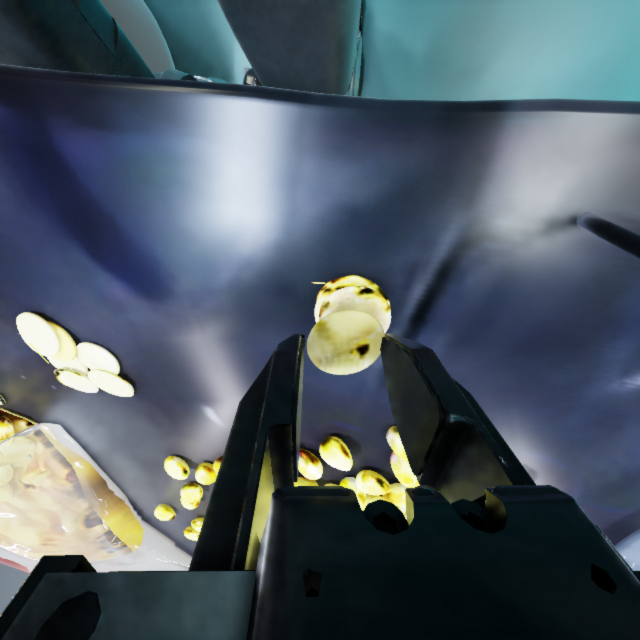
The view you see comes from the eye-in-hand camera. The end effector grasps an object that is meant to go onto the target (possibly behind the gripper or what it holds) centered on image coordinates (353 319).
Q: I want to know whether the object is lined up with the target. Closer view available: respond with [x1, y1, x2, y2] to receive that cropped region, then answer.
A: [270, 230, 430, 390]
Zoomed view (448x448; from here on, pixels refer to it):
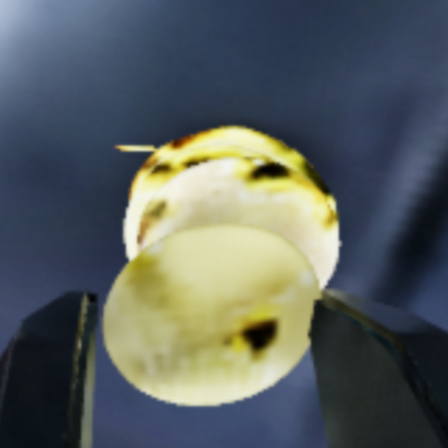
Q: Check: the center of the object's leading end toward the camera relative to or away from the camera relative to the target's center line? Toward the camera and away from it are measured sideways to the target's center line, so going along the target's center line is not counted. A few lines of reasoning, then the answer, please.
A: Leading end at [210, 312], target at [233, 249]
Gap along the axis ≈ 15.7 mm
Pushed straight on, it lands at [219, 256]
Its miss has a component of 8.4 px away from the camera
Scale that way ≈ 4.98 px/mm
Offset = 8.4 / 4.98 = 1.7 mm
Answer: Away
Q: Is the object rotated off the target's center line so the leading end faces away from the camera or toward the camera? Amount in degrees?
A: Away, 2°
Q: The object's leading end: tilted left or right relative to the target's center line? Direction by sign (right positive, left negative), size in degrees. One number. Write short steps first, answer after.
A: Leading end at [210, 312]
10 mm back along its center line: [224, 354]
If it were straight, that would be at [203, 355]
The difference has a component of 20.9 px right
At about 7.23 px/mm, that's 20.9 / 7.23 = 2.9 mm
Its rear end leans asin(2.9 / 10) = 17° that way, so its leading end points left
Answer: -17
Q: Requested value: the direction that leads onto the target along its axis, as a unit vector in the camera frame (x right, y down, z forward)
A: [0.18, -0.54, 0.82]
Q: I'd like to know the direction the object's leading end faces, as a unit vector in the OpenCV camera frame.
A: [-0.12, -0.52, 0.85]
